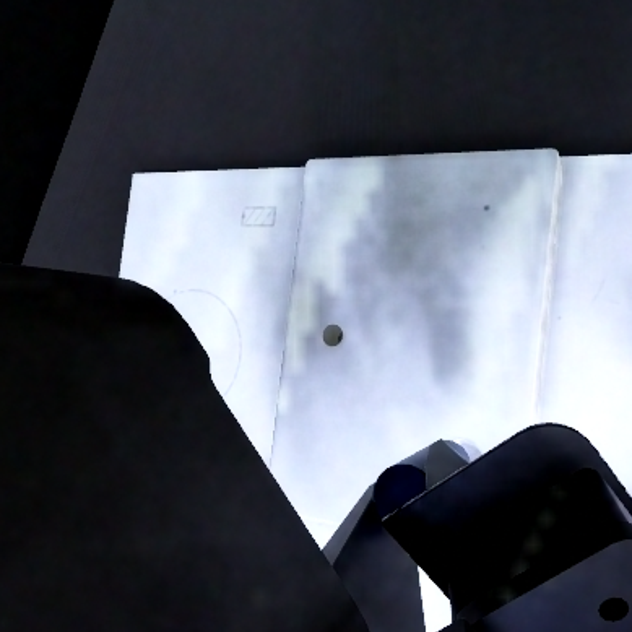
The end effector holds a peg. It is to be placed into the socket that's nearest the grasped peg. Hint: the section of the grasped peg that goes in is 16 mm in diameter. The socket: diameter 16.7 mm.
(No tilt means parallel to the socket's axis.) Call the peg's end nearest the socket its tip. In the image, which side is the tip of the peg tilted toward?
Left
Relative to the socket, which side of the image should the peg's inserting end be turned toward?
Right
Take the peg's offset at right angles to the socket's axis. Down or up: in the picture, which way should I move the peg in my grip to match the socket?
down
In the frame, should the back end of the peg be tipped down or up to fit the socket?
up
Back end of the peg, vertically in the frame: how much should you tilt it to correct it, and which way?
4°, up
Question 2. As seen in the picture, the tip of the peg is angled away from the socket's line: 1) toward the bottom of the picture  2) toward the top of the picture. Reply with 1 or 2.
2
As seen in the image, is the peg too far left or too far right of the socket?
Too far right
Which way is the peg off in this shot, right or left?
It's off to the right.
